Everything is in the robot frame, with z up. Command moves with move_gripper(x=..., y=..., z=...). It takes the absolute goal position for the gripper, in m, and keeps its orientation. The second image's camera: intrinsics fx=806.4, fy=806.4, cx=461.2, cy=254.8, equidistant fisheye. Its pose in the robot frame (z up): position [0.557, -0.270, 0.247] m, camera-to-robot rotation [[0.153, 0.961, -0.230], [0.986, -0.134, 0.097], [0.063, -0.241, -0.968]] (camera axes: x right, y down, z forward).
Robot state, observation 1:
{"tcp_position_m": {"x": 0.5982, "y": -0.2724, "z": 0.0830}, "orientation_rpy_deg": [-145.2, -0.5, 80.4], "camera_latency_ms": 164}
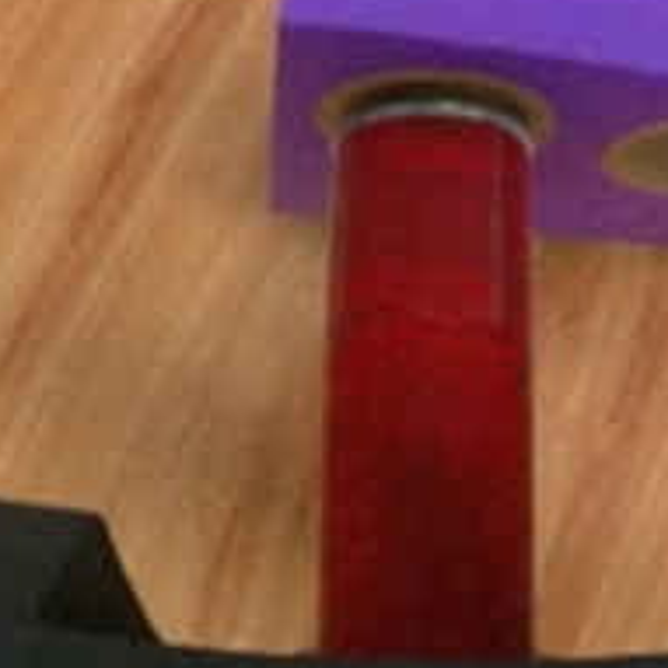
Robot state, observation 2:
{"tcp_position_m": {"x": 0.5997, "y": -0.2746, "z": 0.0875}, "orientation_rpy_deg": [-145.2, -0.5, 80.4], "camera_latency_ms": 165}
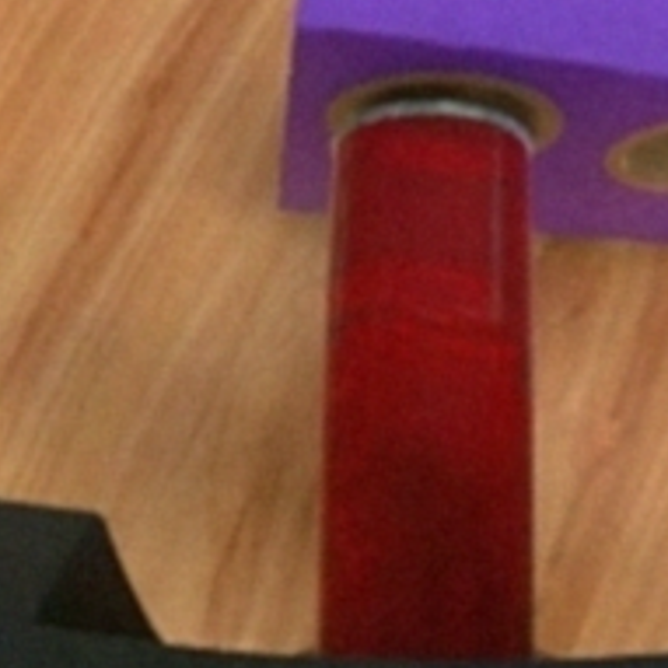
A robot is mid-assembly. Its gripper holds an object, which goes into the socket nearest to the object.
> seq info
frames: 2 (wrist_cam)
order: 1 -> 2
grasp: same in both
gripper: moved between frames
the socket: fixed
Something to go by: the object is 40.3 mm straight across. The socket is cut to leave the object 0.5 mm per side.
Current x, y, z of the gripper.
{"x": 0.5997, "y": -0.2746, "z": 0.0875}
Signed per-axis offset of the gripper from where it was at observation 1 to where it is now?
{"x": 0.0015, "y": -0.0022, "z": 0.0045}
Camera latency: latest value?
165 ms
